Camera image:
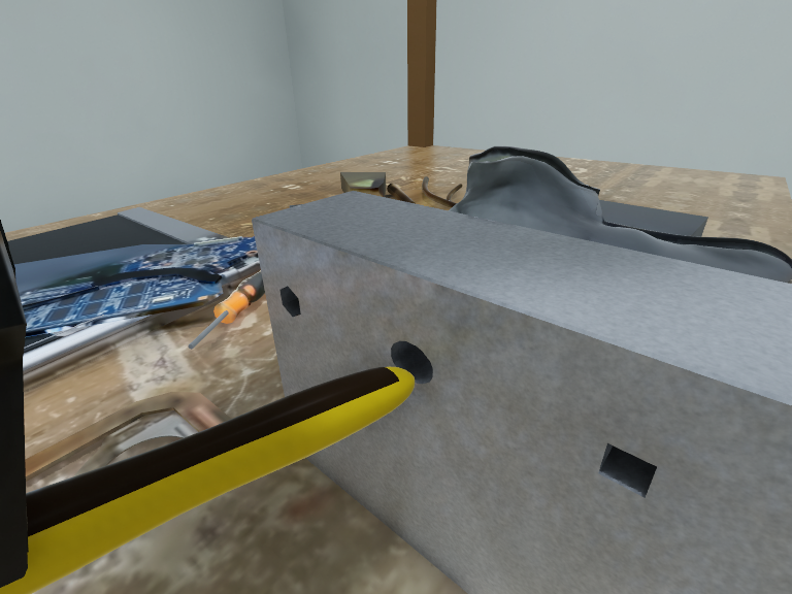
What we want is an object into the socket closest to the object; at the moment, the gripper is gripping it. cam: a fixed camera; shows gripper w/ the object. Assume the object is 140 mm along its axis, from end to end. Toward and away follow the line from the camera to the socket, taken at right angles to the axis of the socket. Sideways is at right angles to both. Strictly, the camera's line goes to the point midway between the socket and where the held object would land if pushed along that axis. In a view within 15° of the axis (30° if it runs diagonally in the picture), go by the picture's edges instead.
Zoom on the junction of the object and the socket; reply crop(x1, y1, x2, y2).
crop(190, 304, 480, 594)
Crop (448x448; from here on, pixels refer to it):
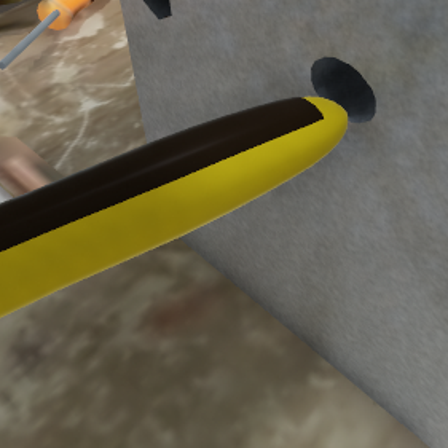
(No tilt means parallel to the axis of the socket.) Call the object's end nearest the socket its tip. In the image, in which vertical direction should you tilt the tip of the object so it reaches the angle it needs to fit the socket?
Up
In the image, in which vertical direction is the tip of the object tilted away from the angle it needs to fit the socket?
Down
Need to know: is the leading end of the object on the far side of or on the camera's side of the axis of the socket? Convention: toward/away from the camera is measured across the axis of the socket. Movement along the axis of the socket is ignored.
Camera's side
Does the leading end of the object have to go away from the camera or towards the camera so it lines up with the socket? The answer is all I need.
Away
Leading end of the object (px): (338, 112)
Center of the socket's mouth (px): (342, 90)
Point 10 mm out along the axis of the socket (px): (295, 124)
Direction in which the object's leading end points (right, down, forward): [0.73, -0.18, 0.66]
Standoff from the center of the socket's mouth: 4.5 mm
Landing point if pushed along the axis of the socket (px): (358, 97)
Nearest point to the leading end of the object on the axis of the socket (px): (322, 104)
